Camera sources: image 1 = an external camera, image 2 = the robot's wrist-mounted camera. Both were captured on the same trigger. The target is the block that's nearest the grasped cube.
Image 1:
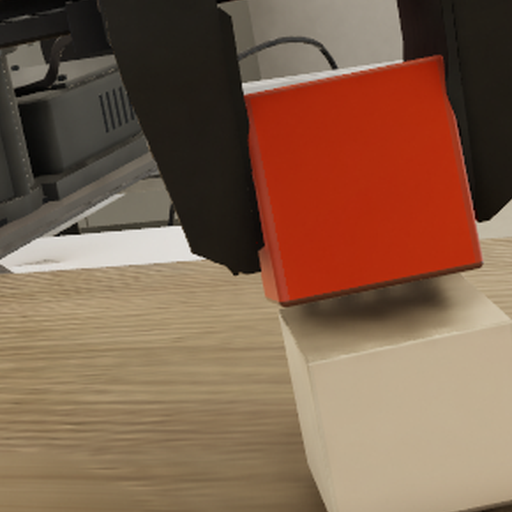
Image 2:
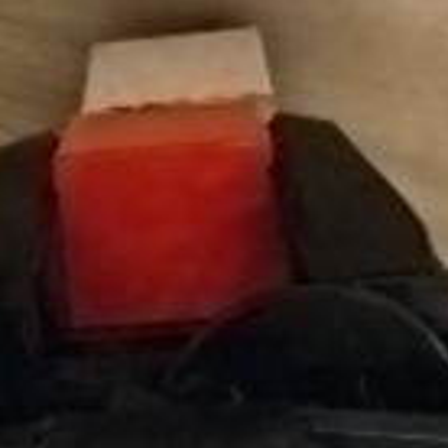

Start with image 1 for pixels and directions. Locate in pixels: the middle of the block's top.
(387, 313)
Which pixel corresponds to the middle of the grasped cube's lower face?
(368, 286)
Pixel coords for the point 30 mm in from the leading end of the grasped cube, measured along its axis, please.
(330, 91)
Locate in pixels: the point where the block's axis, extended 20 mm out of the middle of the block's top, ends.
(367, 186)
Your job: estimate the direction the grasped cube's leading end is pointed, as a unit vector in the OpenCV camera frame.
[0.20, 0.98, 0.04]
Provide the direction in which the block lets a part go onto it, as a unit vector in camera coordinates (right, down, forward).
[0.20, 0.94, 0.28]
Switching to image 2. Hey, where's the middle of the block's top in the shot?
(188, 186)
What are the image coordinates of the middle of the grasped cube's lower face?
(174, 201)
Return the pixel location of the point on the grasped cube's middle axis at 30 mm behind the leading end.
(173, 257)
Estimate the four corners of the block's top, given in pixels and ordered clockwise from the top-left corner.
(80, 109), (272, 91), (297, 264), (106, 279)
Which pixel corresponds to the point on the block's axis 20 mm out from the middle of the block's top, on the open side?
(192, 253)
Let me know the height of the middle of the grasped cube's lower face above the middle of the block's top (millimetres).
4.8 mm
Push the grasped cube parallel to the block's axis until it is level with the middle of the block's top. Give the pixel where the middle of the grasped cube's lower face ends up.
(174, 186)
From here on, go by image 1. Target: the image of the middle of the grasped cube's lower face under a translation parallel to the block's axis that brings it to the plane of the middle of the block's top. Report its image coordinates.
(373, 315)
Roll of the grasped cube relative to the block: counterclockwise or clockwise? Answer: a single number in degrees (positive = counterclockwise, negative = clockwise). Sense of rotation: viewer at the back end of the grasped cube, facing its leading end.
-1
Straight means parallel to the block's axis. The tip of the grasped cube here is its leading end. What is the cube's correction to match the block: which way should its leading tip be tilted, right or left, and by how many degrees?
Left, 2 degrees
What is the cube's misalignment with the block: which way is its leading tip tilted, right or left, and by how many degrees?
Right, 2 degrees
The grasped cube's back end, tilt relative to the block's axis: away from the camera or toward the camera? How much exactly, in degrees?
Away, 14 degrees
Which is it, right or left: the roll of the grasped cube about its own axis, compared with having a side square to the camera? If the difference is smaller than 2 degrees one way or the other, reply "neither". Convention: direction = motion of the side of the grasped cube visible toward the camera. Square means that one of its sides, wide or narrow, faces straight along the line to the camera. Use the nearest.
Right
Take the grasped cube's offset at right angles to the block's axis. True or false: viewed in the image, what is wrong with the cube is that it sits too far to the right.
False
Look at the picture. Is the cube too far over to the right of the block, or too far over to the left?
left
